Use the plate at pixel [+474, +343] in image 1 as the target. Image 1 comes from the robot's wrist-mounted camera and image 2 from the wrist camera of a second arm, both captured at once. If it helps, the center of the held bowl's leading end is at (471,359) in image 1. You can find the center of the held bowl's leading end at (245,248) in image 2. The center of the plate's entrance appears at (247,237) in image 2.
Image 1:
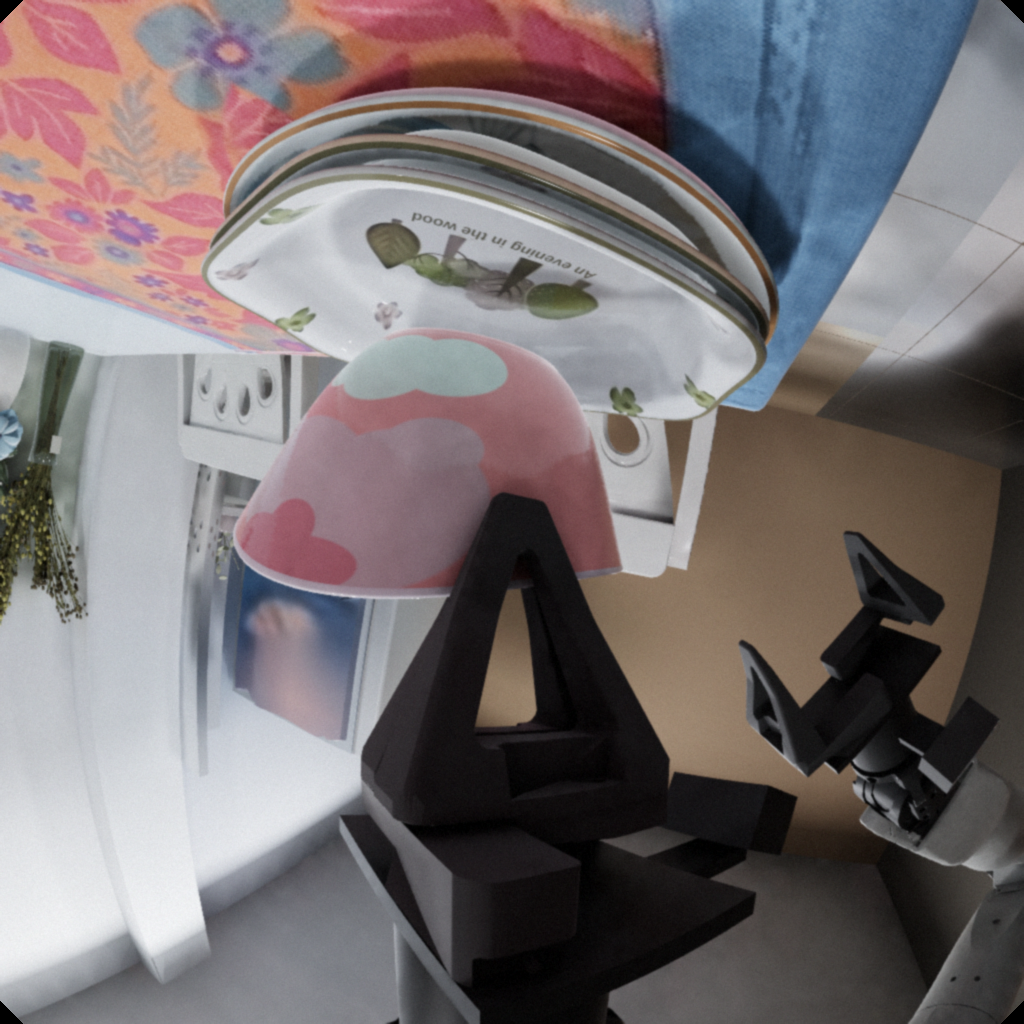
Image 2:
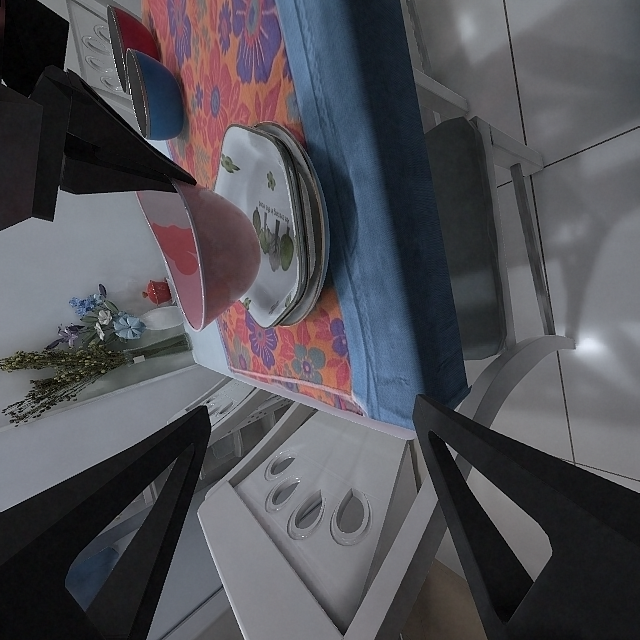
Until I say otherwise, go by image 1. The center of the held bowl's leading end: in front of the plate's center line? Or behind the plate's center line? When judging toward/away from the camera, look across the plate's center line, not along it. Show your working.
Image 1: leading end at (471,359), plate at (474,343)
Image 2: leading end at (245,248), plate at (247,237)
Let g be the gap along the axis, d the offset away from image 1's camera, and s the offset to the right in image 1
s ≈ 0.4 mm
In image 1 it looks 6.7 mm out along the axis: 0.96 g + 0.29 d = 6.7
In image 2 it looks 11.2 mm across the axis (down is positive): 0.98 d + 0.19 s = 11.2
Solving: g = 3.6 mm, d = 11.4 mm
So: Behind
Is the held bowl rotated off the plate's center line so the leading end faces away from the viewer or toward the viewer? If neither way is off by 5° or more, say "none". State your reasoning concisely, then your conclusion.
If it were straight, the held bowl would be seen about 75° from end-on
It's seen about 75° from end-on
Its rear end leans 75 - 75 = 0°
So: none
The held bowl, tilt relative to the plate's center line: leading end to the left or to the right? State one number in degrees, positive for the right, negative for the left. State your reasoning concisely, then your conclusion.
Leading end at (471,359)
50 mm back along its center line: (443,486)
If it were straight, that would be at (441,486)
The difference has a component of 1.9 px to the right
At about 2.64 px/mm, that's 1.9 / 2.64 = 0.7 mm
Its rear end leans asin(0.7 / 50) = 1° that way, so its leading end points to the left
So: -1
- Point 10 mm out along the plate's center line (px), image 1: (468,368)
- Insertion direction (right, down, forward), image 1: [0.22, -0.98, -0.03]
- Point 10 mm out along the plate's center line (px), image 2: (238,237)
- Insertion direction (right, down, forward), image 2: [0.78, -0.24, 0.58]
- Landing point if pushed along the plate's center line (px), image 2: (248,248)
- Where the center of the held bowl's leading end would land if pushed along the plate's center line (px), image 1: (473,351)
